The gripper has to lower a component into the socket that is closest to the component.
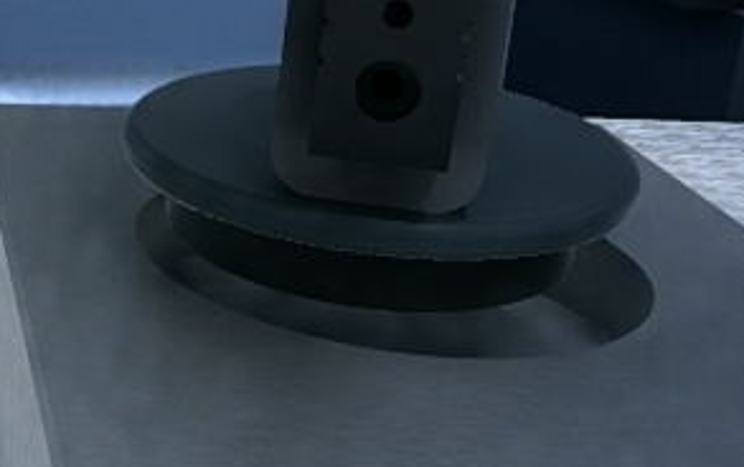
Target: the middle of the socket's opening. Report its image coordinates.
(385, 249)

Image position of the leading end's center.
(363, 229)

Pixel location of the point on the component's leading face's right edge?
(571, 257)

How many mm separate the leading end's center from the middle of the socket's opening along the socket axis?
3.0 mm

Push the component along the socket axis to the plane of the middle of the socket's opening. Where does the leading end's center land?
(360, 252)

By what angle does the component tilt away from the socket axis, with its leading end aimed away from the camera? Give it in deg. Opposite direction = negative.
1

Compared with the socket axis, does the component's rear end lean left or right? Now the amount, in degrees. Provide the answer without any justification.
Left, 1°

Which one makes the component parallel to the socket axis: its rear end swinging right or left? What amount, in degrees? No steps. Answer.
Right, 1°
